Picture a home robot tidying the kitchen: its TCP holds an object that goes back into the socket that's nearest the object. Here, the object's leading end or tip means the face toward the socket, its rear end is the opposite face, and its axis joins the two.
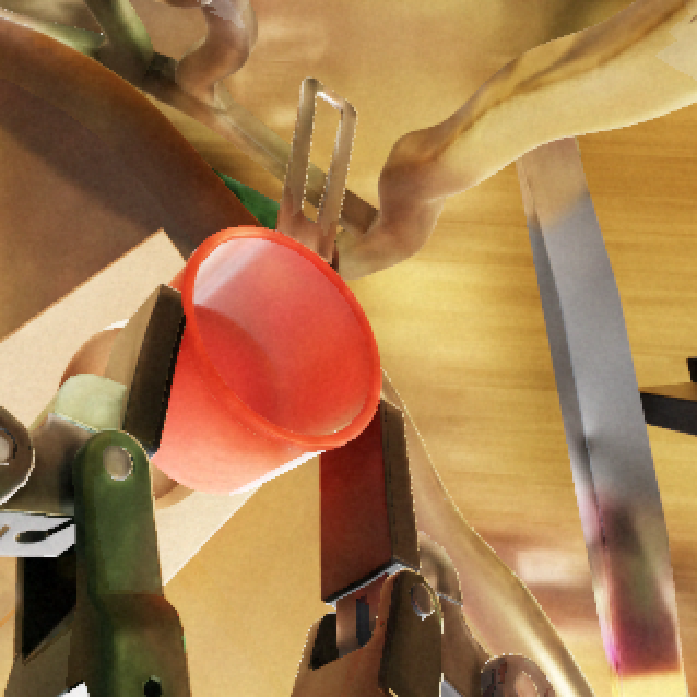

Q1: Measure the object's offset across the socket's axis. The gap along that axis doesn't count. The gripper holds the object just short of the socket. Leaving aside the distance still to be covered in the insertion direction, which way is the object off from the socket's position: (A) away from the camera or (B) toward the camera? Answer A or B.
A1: A
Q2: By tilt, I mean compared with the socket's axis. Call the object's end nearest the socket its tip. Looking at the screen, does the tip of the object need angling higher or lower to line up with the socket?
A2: Higher
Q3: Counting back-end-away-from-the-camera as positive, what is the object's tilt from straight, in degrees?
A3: 12 degrees
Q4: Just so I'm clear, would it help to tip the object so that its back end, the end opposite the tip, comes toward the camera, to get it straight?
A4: Yes
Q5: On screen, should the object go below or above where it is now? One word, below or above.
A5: below
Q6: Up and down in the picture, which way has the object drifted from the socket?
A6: Up
